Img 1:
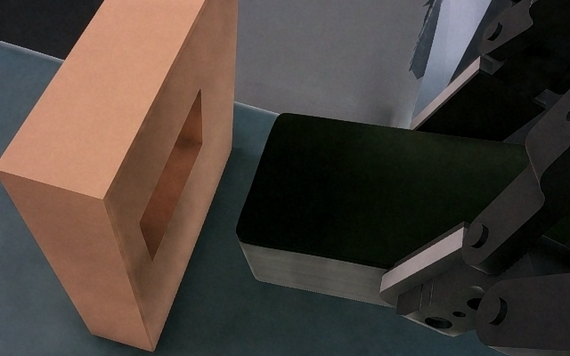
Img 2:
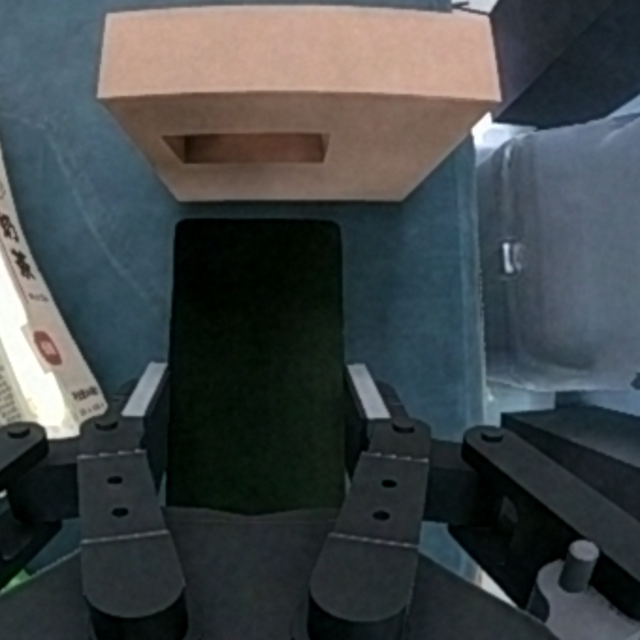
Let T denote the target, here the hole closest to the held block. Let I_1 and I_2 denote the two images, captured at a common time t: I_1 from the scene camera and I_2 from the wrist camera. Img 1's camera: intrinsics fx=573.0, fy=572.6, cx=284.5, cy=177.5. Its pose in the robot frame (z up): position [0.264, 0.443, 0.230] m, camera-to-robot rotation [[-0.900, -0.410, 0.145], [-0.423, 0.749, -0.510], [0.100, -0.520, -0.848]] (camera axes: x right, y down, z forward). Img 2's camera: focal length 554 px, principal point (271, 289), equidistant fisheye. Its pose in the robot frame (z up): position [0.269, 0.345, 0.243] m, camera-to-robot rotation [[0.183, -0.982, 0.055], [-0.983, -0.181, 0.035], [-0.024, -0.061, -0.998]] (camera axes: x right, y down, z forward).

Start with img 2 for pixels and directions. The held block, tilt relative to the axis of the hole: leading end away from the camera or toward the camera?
away

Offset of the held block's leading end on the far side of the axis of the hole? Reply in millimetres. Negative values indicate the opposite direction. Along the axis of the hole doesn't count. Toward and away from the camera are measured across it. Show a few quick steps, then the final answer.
Img 2: leading end at (257, 234), hole at (248, 149)
Img 1: leading end at (261, 195), hole at (175, 177)
Let g be the gap along the axis, d the offset away from img 2's camera, and s the offset to the right in img 2
s ≈ 3.2 mm
In img 2 it looks 26.5 mm out along the axis: 0.95 g + 0.31 d = 26.5
In img 1 it looks -1.7 mm across the axis (down is positive): 0.54 d - 0.84 s = -1.7
Solving: g = 27.3 mm, d = 1.8 mm
Answer: 1.8

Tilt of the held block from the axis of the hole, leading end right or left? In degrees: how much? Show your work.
Leading end at (257, 234)
50 mm back along its center line: (255, 396)
If it were straight, that would be at (257, 395)
The difference has a component of 2.3 px left
At about 3.33 px/mm, that's 2.3 / 3.33 = 0.7 mm
Its rear end leans asin(0.7 / 50) = 1° that way, so its leading end points right
Answer: right, 1°

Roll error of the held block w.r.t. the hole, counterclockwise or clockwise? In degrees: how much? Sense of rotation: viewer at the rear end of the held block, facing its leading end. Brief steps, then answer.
Across its leading end, its midline runs from (183, 233) to (331, 236)
Matched to the hole, that would run from (183, 234) to (332, 234)
So it's rolled about 3° clockwise
Answer: clockwise, 3°

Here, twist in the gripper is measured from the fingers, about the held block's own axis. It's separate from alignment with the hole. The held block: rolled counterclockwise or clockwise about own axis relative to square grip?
clockwise

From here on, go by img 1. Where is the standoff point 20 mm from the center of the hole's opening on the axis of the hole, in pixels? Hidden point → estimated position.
(236, 194)

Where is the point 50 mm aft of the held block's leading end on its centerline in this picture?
(421, 222)

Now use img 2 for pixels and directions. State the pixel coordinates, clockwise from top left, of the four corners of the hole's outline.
(160, 135), (332, 133), (323, 163), (178, 164)

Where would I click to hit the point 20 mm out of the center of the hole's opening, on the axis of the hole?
(247, 210)

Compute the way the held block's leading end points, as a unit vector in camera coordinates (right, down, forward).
[0.01, -0.96, 0.26]

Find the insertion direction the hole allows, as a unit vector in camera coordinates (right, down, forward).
[0.00, -1.00, 0.06]

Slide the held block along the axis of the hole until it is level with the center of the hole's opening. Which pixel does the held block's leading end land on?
(257, 151)

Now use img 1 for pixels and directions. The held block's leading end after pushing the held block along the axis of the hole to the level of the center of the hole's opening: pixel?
(179, 172)

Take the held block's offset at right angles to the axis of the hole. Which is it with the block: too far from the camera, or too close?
Too far from the camera, 3.3 mm.

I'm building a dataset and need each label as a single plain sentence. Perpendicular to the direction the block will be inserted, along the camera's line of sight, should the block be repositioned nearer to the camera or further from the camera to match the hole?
It should be repositioned nearer to the camera.
